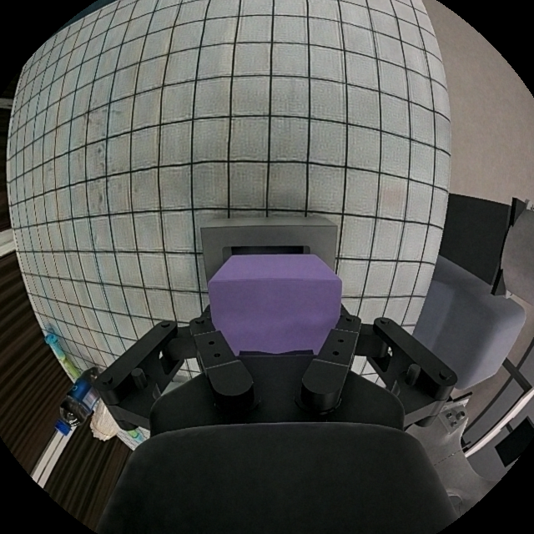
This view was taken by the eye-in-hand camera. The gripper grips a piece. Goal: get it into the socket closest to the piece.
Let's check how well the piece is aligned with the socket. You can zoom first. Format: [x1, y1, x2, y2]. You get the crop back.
[180, 200, 350, 370]
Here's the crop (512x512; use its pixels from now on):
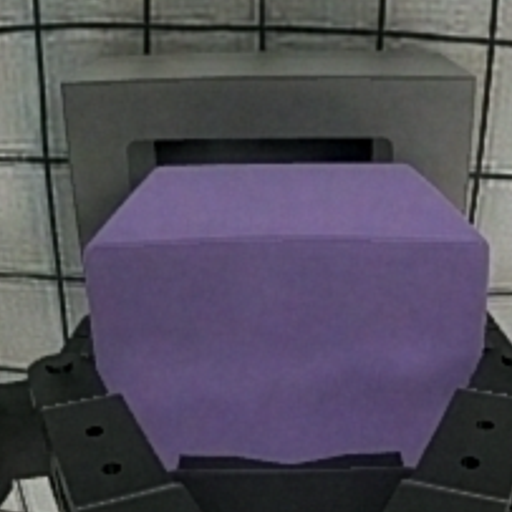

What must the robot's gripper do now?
Tilt the piece's rear end 7° further from the camera, pivoting on its leading end. Shift the piece 6.8 mm to the left and 5.5 mm nearer to the camera. Then slide it straight in.
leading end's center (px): [285, 284]
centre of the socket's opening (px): [261, 258]
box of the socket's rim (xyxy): [125, 136, 394, 359]
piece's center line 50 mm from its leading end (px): [288, 372]
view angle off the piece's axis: 21°
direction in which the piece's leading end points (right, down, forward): [0.02, -0.24, 0.97]
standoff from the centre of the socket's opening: 5.1 mm
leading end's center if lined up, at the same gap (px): [261, 266]
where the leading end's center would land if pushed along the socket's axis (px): [285, 276]
